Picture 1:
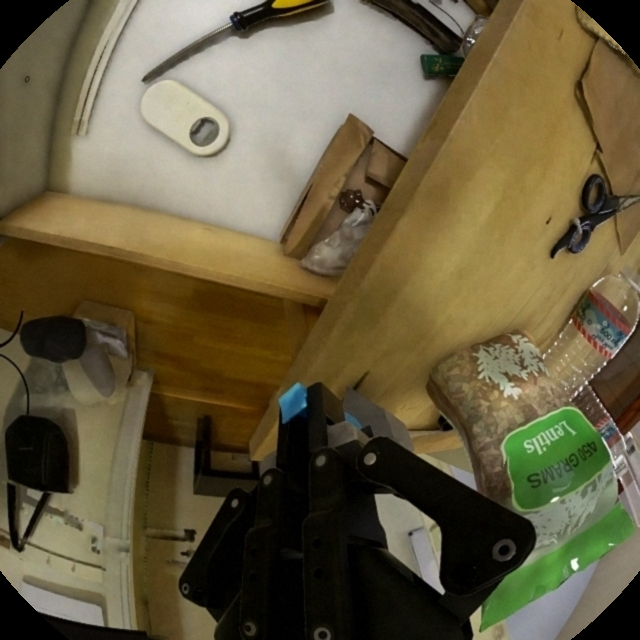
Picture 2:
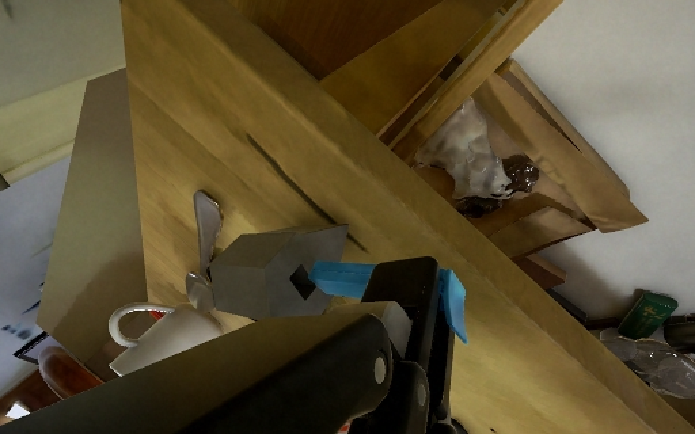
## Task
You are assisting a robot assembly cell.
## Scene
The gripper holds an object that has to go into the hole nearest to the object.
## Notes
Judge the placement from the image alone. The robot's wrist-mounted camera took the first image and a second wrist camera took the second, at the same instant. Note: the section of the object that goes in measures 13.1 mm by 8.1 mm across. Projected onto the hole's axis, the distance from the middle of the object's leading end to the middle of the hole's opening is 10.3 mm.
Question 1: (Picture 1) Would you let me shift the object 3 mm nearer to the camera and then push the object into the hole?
Not yet. Roll the object 14 degrees clockwise, as seen from its back end. Then make that move, and slide it straight in.

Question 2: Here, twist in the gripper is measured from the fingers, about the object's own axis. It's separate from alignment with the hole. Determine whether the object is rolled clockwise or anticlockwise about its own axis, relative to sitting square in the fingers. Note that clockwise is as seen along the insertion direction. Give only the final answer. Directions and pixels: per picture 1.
Anticlockwise
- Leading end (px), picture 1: (350, 429)
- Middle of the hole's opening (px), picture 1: (362, 435)
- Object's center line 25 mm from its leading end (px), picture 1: (328, 417)
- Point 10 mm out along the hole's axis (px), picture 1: (354, 431)
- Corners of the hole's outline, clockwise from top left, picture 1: (351, 433), (369, 424), (373, 436), (354, 445)
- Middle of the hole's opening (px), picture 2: (303, 282)
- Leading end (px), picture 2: (320, 277)
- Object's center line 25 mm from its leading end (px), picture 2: (370, 282)
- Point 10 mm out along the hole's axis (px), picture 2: (319, 284)
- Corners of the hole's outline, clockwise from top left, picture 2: (301, 263), (316, 286), (305, 301), (288, 278)
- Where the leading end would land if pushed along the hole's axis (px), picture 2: (303, 275)
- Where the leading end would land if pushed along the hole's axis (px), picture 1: (358, 433)

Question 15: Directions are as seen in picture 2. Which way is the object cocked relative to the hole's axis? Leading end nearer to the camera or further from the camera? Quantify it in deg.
0 degrees

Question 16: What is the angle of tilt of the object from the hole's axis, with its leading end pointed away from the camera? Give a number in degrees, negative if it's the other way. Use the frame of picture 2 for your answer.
0
